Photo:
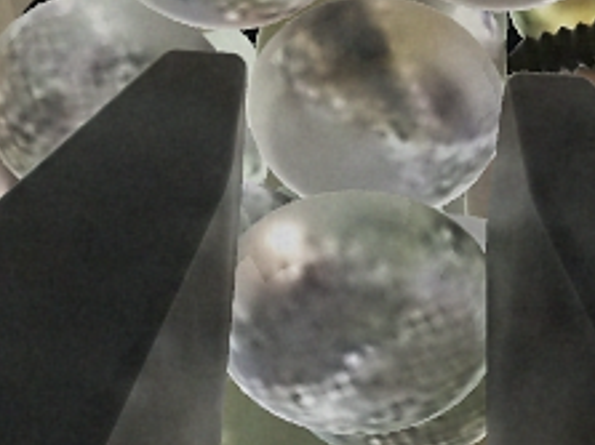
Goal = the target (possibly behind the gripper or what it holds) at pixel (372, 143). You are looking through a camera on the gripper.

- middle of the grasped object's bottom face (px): [357, 304]
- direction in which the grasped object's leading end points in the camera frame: [-0.01, -0.56, 0.83]
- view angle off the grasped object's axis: 40°
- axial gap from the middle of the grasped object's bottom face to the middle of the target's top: 14.1 mm
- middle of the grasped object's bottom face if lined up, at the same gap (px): [355, 297]
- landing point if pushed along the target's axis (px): [373, 149]
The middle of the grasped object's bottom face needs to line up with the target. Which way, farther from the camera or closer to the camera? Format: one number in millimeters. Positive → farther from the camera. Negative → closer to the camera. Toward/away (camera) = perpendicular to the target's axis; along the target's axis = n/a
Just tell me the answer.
-0.5
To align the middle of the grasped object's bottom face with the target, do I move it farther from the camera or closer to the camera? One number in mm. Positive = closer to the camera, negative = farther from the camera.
0.5
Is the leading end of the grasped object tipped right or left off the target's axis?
left
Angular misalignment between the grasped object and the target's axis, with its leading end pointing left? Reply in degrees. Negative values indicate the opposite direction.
3
